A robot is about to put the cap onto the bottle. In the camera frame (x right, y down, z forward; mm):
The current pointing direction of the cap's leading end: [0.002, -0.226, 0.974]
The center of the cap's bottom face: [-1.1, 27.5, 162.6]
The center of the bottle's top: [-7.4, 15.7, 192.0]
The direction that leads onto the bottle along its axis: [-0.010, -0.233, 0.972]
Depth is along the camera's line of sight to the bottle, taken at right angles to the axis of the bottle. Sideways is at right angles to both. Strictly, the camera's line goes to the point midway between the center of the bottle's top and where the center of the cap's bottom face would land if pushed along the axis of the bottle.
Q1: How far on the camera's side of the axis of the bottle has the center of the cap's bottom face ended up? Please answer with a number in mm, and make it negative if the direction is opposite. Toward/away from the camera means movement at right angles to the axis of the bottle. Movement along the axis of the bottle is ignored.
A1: -4.4

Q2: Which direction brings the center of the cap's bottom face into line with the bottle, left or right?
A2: left

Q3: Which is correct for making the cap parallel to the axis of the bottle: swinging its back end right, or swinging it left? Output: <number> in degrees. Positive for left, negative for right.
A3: -1
